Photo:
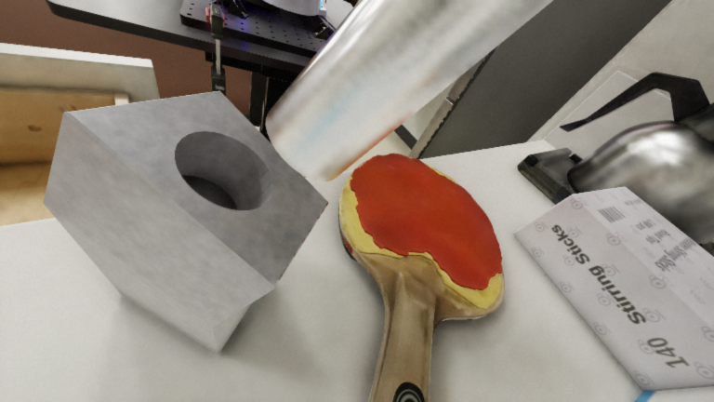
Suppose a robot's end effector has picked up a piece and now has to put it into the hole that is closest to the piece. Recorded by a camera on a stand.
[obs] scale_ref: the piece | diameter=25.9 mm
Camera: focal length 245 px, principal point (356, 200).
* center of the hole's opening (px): (230, 169)
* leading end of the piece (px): (302, 147)
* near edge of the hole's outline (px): (201, 196)
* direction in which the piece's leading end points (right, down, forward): [-0.72, 0.51, 0.46]
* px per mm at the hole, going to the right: 3.7
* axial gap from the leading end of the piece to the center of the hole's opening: 19.5 mm
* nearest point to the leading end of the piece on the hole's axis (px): (265, 126)
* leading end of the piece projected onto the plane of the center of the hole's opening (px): (266, 184)

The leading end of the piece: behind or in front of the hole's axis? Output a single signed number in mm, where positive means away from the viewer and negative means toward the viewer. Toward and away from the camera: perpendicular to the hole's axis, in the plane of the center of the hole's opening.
5.1

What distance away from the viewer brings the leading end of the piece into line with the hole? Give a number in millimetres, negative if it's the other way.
-5.1

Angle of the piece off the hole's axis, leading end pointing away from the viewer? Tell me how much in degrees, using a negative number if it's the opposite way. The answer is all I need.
-0.2
